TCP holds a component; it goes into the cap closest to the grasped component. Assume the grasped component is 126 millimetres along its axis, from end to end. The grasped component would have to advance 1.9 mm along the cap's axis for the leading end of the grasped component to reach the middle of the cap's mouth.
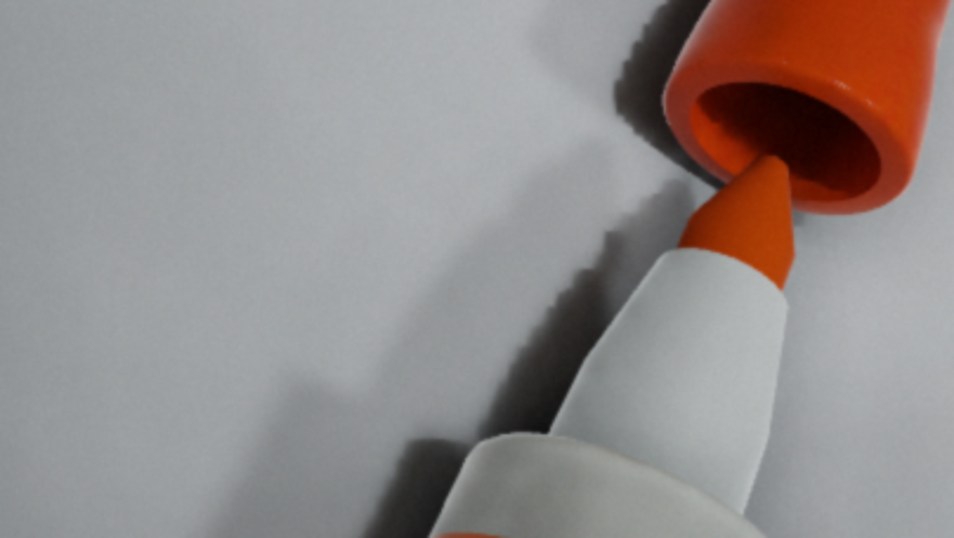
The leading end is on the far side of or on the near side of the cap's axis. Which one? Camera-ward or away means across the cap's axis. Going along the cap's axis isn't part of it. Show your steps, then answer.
Leading end at (776, 156), cap at (784, 144)
Gap along the axis ≈ 1.9 mm
Pushed straight in, it lands at (786, 128)
Its miss has a component of 15.6 px to the near side
Scale that way ≈ 9.42 px/mm
Offset = 15.6 / 9.42 = 1.7 mm
Final answer: Near side

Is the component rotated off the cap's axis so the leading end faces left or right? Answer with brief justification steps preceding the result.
Leading end at (776, 156)
20 mm back along its center line: (641, 483)
If it were straight, that would be at (652, 487)
The difference has a component of 11.4 px left
At about 20.58 px/mm, that's 11.4 / 20.58 = 0.6 mm
Its rear end leans asin(0.6 / 20) = 2° that way, so its leading end points right
Final answer: Right

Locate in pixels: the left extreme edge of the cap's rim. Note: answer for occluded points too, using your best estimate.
(690, 109)

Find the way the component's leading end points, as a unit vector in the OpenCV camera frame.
[0.34, -0.80, 0.50]
